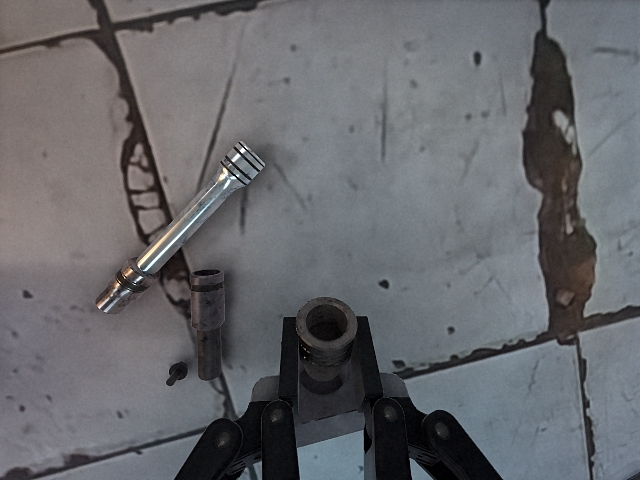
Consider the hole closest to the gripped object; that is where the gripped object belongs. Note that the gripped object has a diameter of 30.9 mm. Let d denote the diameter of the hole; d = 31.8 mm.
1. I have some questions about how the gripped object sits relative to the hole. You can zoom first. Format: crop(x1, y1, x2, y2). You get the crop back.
crop(250, 310, 380, 440)
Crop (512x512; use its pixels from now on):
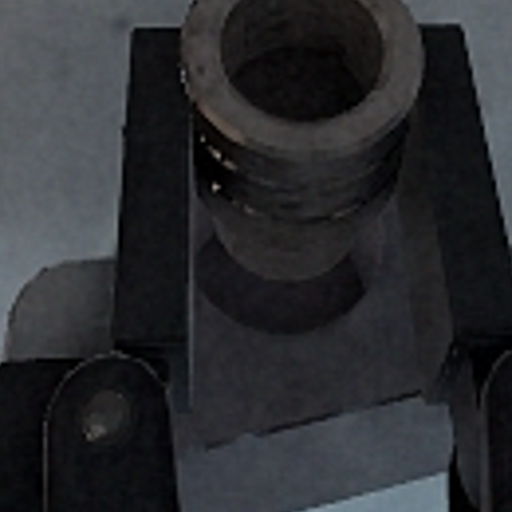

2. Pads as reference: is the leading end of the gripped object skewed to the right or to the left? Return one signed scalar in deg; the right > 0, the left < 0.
0

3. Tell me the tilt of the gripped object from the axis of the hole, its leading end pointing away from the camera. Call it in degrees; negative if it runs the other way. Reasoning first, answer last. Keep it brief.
If it were straight, the gripped object would be seen about 29° from end-on
It's seen about 26° from end-on
Its rear end leans 29 - 26 = 3° nearer to the camera, so its leading end points further from the camera
=> 3

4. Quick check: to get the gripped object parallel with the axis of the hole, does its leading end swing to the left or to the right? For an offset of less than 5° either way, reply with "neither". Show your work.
Leading end at [286, 204]
30 mm back along its center line: [297, 95]
If it were straight, that would be at [299, 84]
The difference has a component of 1.6 px to the left
At about 7.41 px/mm, that's 1.6 / 7.41 = 0.2 mm
Its rear end leans asin(0.2 / 30) = 0° that way
=> neither

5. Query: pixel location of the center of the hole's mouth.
[282, 225]

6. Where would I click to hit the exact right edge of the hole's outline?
[384, 239]

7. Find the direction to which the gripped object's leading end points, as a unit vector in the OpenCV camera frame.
[-0.04, 0.79, 0.62]

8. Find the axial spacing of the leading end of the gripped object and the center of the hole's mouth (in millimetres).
6.0

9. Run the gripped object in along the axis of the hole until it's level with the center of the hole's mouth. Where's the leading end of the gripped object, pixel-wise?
[284, 224]

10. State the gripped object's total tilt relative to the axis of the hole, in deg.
3
